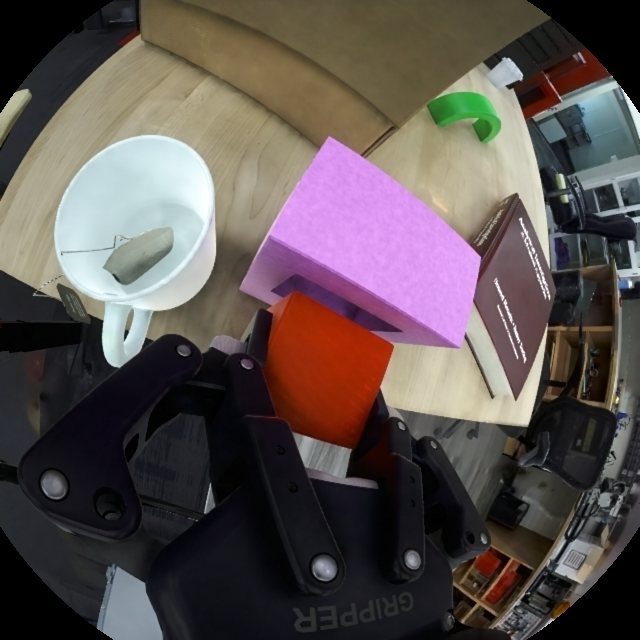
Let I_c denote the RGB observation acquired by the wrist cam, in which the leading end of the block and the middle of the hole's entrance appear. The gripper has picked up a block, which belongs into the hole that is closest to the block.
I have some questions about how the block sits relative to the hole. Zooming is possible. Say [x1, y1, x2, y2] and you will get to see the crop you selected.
[220, 220, 470, 470]
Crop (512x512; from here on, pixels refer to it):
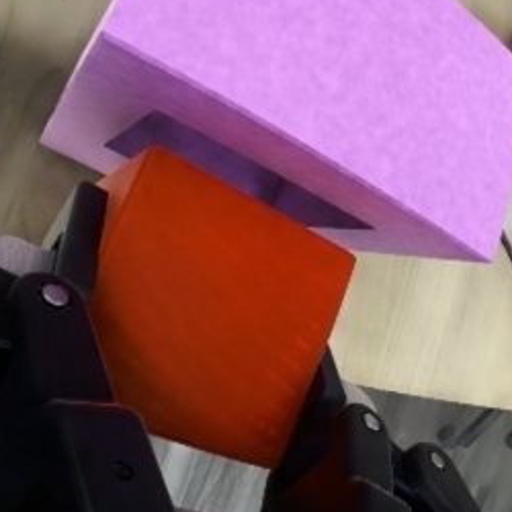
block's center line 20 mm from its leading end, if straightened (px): x=182, y=289
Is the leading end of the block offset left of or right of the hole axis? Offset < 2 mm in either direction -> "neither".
neither
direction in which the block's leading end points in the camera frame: [0.37, -0.89, 0.27]
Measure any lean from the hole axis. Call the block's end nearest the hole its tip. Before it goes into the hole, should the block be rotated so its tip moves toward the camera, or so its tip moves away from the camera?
It should be rotated so its tip moves toward the camera.
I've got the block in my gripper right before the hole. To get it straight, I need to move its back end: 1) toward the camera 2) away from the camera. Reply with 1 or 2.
2
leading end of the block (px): x=214, y=213
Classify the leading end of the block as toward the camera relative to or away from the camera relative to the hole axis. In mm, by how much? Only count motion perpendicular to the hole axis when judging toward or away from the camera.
Hard to tell from this view: somewhere between 0 mm and 10 mm away. I'd look again from closer, or from another side.
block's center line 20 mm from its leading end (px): x=183, y=289
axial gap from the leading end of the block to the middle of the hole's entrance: 7 mm
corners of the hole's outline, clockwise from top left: x=101, y=144, x=157, y=108, x=378, y=230, x=263, y=225
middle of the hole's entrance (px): x=224, y=182
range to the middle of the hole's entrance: 12.9 cm
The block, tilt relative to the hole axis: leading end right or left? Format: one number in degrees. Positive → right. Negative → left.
0
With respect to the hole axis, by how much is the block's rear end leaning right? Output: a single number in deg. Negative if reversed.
0
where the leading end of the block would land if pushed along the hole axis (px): x=225, y=185
